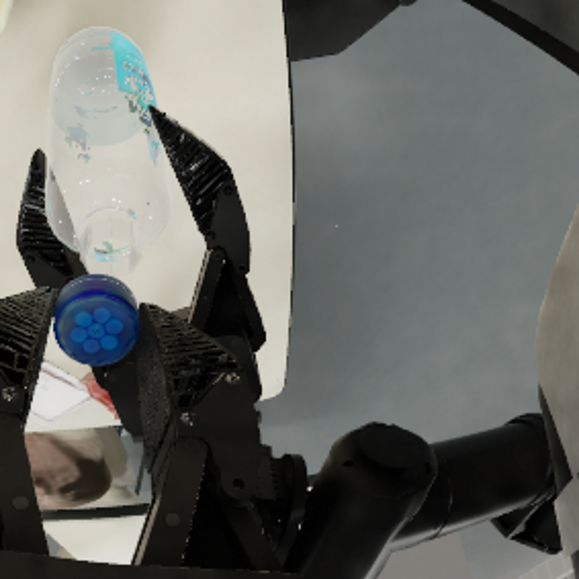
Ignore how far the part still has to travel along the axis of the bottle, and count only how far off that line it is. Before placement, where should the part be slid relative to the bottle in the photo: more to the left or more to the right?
It should be slid more to the right.

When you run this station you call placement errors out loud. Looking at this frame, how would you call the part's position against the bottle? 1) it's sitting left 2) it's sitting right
1

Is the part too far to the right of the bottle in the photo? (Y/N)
N

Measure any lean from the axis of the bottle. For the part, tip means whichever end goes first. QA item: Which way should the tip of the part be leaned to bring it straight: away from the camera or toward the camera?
The tip should be leaned 25° toward the camera.

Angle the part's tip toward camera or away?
toward
